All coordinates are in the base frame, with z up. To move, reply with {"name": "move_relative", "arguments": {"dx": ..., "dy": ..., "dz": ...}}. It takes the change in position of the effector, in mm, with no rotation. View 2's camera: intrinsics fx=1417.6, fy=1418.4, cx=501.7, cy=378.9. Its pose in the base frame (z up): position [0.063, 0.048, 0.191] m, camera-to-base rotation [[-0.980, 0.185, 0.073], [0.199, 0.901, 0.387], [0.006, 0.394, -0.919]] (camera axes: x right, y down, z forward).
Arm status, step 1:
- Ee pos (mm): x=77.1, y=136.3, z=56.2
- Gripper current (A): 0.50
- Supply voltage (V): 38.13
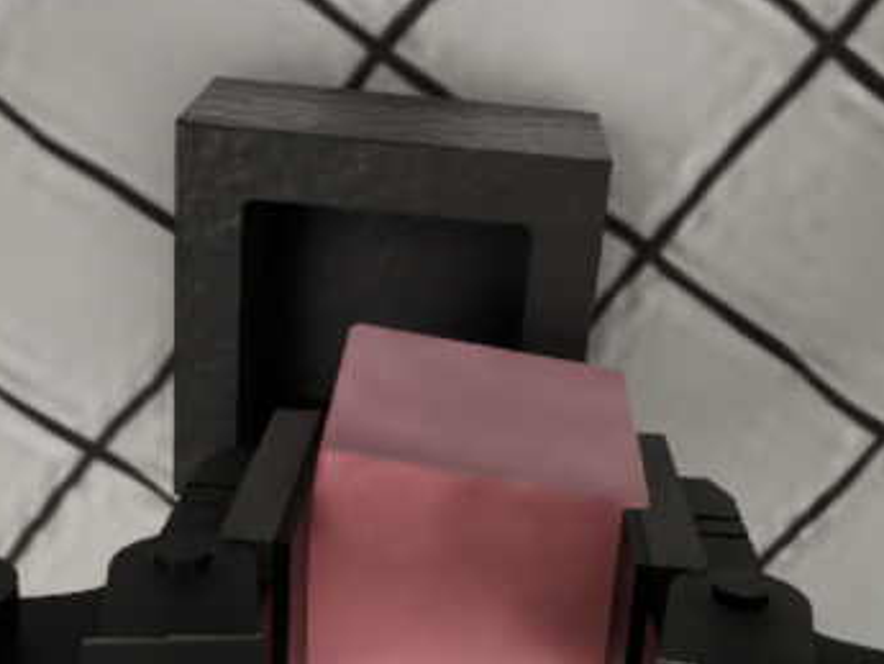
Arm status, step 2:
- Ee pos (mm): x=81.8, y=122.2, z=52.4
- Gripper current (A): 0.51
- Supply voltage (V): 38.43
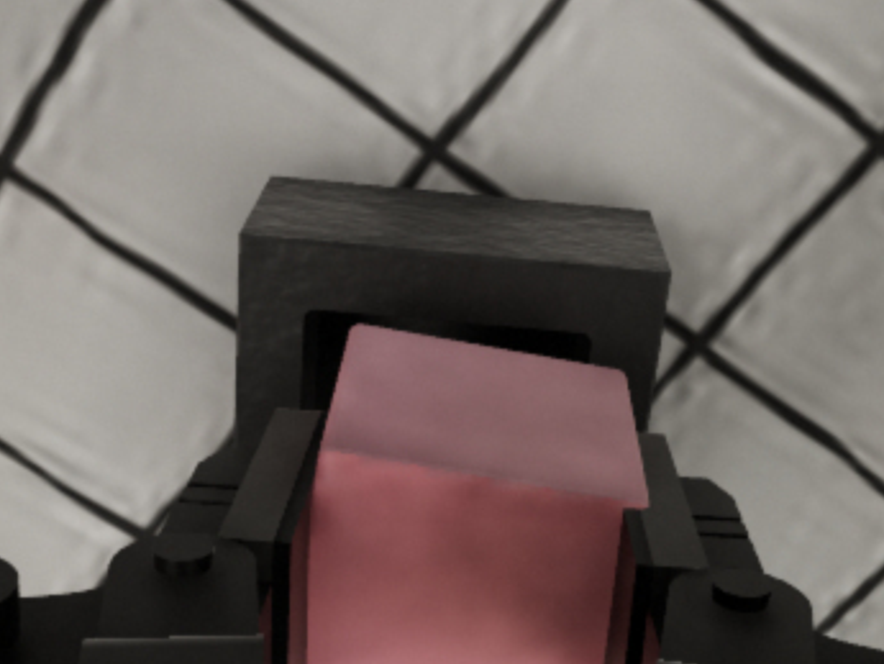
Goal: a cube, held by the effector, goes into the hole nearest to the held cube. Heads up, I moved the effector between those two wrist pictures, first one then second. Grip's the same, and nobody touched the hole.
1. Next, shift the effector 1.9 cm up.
{"name": "move_relative", "arguments": {"dx": 0.0, "dy": 0.0, "dz": 19.0}}
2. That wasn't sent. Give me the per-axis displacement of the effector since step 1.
x=4.7, y=-14.1, z=-3.8
